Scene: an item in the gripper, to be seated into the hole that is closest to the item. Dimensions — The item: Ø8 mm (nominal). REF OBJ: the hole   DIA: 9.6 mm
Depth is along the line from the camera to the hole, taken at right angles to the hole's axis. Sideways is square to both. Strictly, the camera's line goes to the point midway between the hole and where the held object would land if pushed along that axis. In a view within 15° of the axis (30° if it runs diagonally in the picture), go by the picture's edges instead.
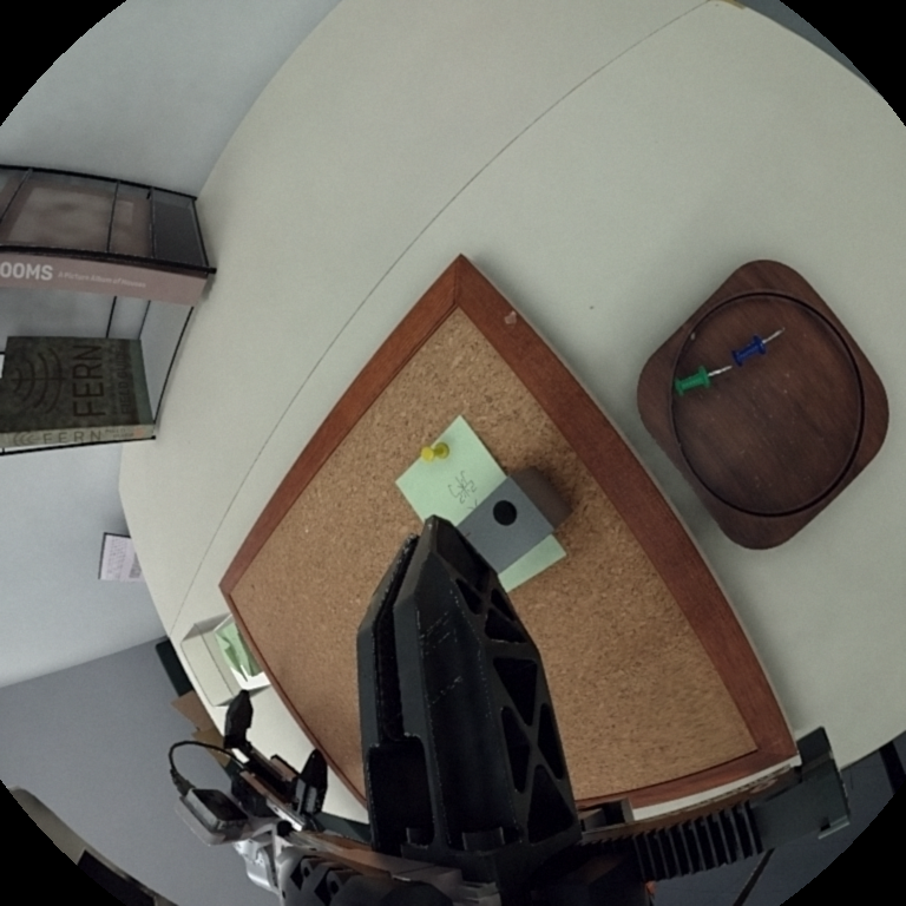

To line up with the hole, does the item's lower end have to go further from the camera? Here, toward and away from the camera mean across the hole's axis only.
Yes
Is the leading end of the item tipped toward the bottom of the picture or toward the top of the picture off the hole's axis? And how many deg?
Up, 1°
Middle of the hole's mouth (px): (504, 513)
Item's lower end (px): (471, 532)
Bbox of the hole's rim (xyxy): [492, 500, 517, 525]
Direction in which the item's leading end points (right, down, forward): [0.52, -0.12, 0.84]
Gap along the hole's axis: 28.6 mm
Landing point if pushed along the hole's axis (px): (509, 510)
